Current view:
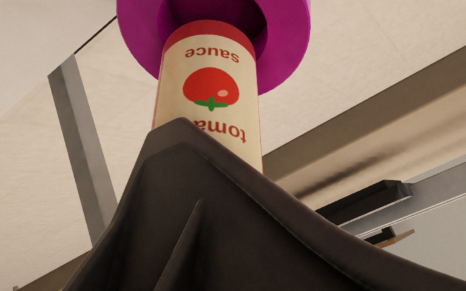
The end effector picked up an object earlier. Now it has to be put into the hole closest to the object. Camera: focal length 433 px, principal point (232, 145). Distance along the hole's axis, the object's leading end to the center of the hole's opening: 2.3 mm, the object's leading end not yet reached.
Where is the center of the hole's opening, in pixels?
(211, 32)
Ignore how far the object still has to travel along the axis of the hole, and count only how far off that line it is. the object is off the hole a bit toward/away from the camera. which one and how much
away, 8.3 mm
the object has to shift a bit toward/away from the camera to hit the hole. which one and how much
toward, 8.3 mm
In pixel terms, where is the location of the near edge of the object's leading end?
(218, 18)
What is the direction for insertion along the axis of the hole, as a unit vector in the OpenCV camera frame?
[0.12, -0.76, 0.64]
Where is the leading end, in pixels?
(209, 56)
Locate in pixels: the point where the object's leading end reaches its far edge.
(200, 89)
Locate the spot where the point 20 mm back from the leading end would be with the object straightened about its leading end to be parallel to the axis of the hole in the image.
(199, 97)
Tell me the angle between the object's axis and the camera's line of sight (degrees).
39
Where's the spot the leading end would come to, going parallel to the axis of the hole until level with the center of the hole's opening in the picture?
(210, 52)
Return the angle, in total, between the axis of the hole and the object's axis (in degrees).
7
